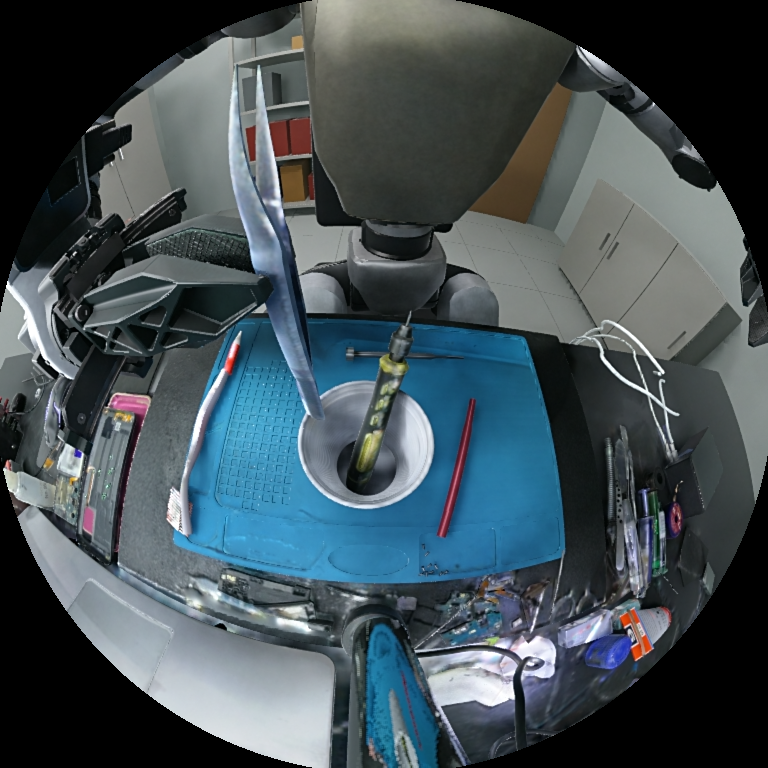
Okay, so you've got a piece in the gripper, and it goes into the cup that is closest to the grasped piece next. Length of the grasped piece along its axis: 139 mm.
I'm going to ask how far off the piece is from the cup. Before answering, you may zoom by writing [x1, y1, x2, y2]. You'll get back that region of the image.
[110, 290, 510, 690]
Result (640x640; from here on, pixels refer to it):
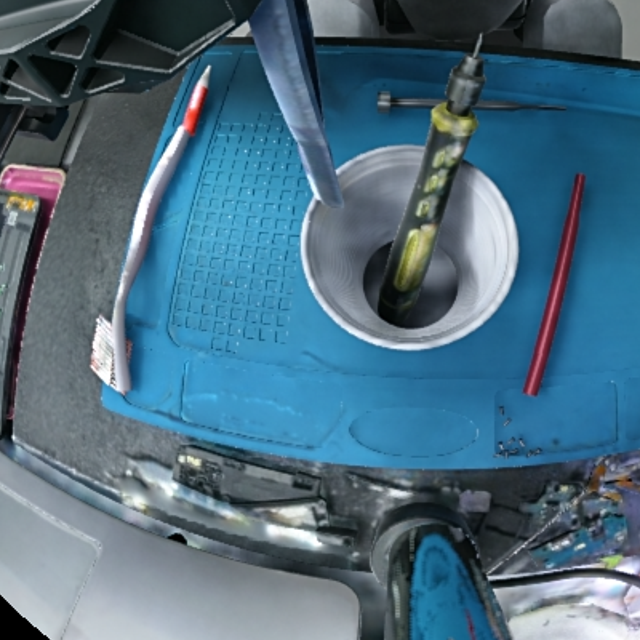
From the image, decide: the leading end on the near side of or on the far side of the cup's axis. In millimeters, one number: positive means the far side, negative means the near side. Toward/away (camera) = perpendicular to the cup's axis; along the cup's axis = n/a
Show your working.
Leading end at [332, 205], cup at [409, 238]
Gap along the axis ≈ 1.6 mm
Pushed straight in, it lands at [333, 207]
Its miss has a component of 45.3 px to the far side
Scale that way ≈ 2.91 px/mm
Offset = 45.3 / 2.91 = 15.6 mm
Final answer: +15.6
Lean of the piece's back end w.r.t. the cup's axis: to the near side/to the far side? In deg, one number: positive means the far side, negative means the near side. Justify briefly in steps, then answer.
Leading end at [332, 205]
50 mm back along its center line: [303, 119]
If it were straight, that would be at [300, 117]
The difference has a component of 2.1 px to the near side
At about 3.62 px/mm, that's 2.1 / 3.62 = 0.6 mm
Its back end leans asin(0.6 / 50) = 1° that way, so its leading end points to the far side
Final answer: -1
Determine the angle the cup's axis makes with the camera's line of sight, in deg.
19°
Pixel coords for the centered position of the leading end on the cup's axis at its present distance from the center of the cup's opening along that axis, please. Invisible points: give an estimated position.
[409, 236]
